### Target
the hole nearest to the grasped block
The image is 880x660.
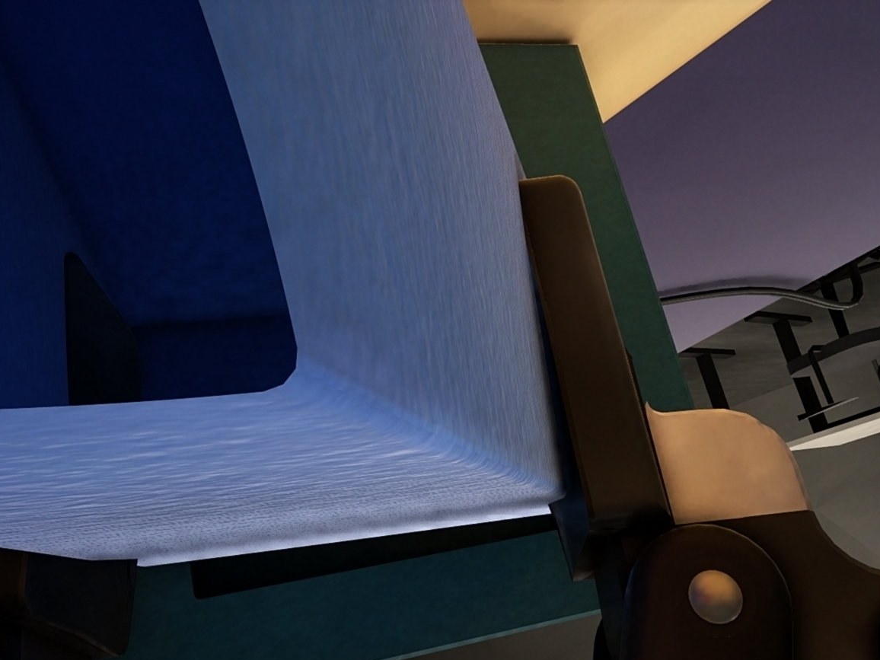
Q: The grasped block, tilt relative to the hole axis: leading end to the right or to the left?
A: Right
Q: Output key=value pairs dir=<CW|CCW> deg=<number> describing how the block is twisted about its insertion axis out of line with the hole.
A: dir=CW deg=3
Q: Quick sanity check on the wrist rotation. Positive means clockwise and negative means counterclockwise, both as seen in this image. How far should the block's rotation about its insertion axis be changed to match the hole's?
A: -3°
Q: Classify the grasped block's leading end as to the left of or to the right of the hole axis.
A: Left
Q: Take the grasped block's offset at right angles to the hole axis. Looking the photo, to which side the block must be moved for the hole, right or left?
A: Right
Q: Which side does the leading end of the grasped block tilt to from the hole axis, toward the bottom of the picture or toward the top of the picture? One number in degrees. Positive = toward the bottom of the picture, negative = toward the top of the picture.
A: -7
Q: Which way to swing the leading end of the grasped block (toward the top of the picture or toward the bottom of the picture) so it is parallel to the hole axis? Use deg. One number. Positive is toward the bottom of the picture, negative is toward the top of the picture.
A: 7
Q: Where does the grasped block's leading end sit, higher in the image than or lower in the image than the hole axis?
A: Higher
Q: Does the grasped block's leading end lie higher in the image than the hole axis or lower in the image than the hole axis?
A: Higher
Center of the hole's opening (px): [405, 441]
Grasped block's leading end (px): [371, 419]
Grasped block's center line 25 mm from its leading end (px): [398, 386]
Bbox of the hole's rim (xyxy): [162, 316, 628, 600]
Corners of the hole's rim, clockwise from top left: [162, 359], [570, 316], [628, 516], [195, 600]
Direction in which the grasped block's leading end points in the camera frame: [-0.20, 0.24, 0.95]
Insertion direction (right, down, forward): [-0.27, 0.35, 0.90]
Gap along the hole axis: 8 mm
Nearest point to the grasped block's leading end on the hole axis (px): [418, 427]
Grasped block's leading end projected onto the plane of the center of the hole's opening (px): [360, 433]
